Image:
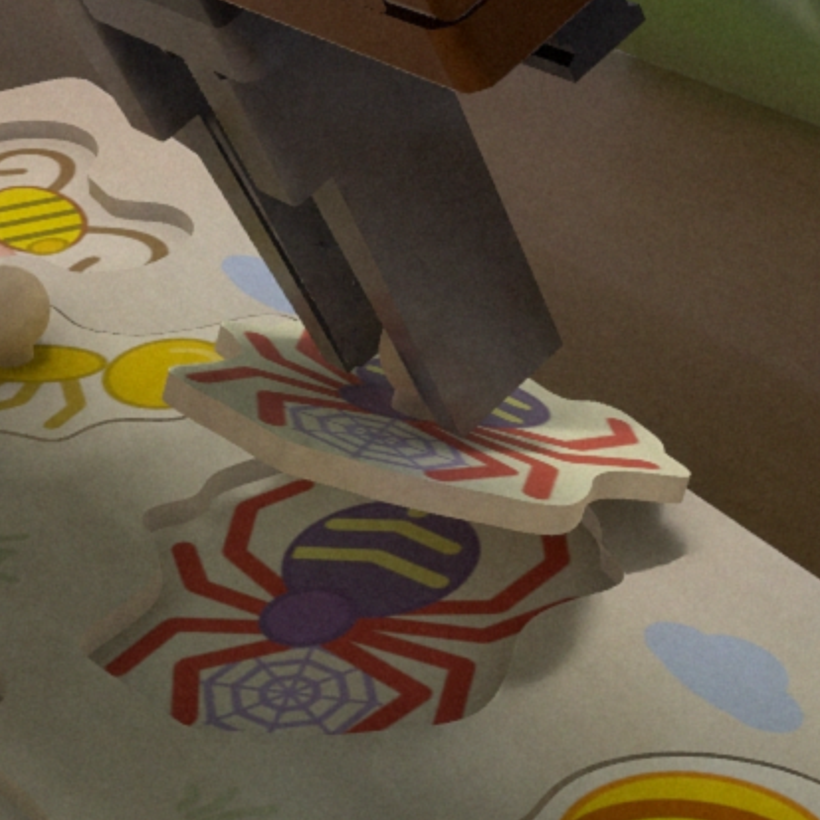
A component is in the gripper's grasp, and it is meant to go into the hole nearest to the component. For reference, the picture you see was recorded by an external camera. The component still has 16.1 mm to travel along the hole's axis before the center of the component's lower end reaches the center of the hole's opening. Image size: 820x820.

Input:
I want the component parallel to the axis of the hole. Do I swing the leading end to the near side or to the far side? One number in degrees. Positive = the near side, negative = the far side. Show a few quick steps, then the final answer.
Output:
If it were straight, the component would be seen about 61° from end-on
It's seen about 75° from end-on
Its top leans 75 - 61 = 14° to the far side, so its leading end points to the near side
So: -14
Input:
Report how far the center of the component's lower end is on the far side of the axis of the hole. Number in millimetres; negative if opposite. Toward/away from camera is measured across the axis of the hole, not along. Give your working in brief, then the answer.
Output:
Leading end at (426, 434), hole at (355, 577)
Gap along the axis ≈ 16.1 mm
Pushed straight in, it lands at (430, 552)
Its miss has a component of 22.2 px to the far side
Scale that way ≈ 4.49 px/mm
Offset = 22.2 / 4.49 = 4.9 mm
So: 4.9
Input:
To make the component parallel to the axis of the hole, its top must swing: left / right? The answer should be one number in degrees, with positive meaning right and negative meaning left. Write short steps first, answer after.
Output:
Leading end at (426, 434)
10 mm back along its center line: (448, 353)
If it were straight, that would be at (423, 357)
The difference has a component of 25.6 px right
At about 8.75 px/mm, that's 25.6 / 8.75 = 2.9 mm
Its top leans asin(2.9 / 10) = 17° that way, so its leading end points left
So: -17
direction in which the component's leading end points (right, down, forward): [-0.25, 0.94, 0.25]
